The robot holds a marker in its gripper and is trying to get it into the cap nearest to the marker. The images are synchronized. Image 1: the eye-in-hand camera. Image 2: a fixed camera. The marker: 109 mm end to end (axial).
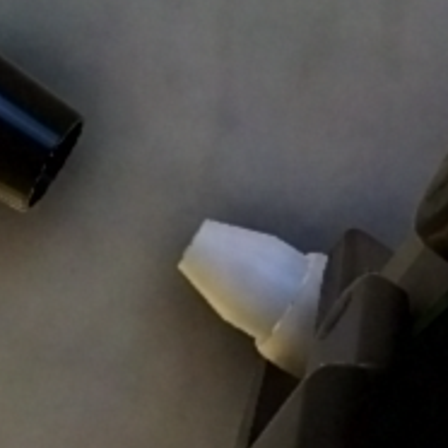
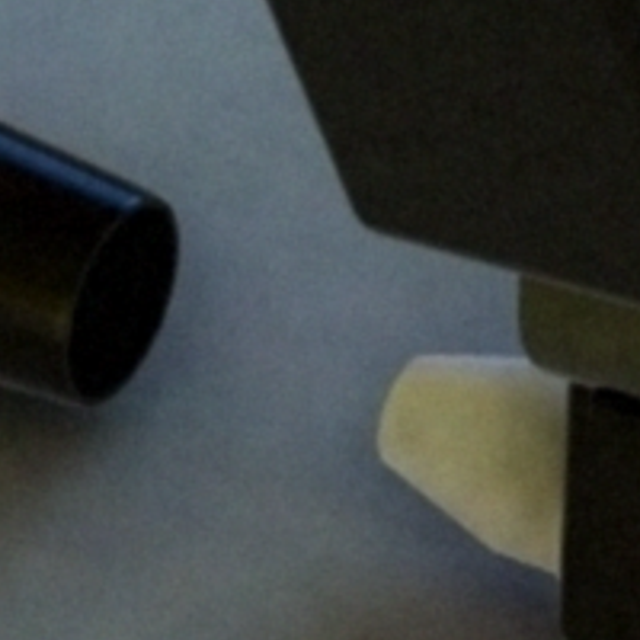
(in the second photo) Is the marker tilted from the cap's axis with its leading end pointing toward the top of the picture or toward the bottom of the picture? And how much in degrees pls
1° down
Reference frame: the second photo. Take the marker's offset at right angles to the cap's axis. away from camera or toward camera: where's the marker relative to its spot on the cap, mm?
away from camera, 0.7 mm
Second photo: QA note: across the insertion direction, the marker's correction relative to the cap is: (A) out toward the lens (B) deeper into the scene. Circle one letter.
A
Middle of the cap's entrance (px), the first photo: (55, 164)
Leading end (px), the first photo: (191, 242)
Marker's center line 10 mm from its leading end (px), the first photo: (248, 277)
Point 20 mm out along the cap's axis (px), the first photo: (169, 234)
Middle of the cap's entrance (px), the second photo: (121, 301)
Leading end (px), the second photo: (406, 409)
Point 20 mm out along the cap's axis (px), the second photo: (360, 392)
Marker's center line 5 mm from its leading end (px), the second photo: (467, 432)
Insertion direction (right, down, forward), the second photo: [-0.86, -0.31, 0.41]
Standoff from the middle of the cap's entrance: 23.4 mm
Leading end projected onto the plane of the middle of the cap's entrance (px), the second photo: (125, 303)
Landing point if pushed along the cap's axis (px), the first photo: (58, 160)
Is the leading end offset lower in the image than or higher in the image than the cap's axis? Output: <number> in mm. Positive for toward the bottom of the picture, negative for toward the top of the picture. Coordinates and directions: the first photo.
-0.7
